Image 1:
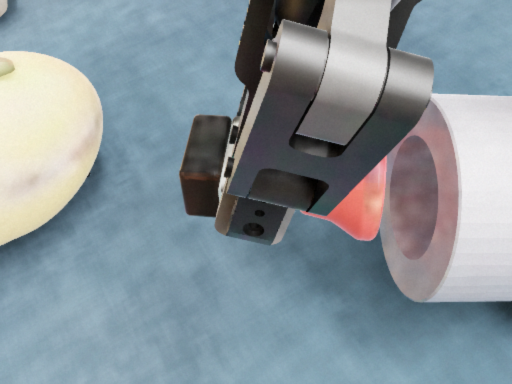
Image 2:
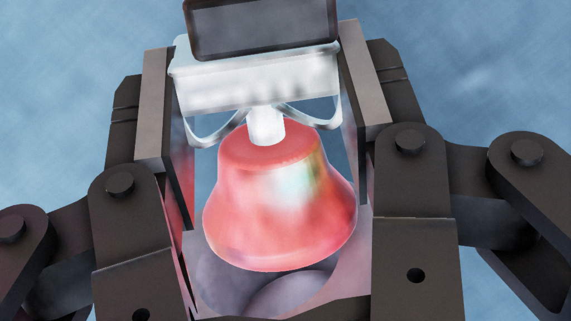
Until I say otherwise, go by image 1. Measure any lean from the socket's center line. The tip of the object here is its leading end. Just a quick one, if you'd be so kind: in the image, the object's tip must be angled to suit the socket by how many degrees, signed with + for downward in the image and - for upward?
-3°
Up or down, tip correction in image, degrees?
Up 3°
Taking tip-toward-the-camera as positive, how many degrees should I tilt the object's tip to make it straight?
-12 degrees
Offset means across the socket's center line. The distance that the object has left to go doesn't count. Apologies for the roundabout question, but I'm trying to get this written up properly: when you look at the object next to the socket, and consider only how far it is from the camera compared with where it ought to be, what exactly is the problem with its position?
It's too far from the camera
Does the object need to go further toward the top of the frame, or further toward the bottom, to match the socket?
Further toward the bottom
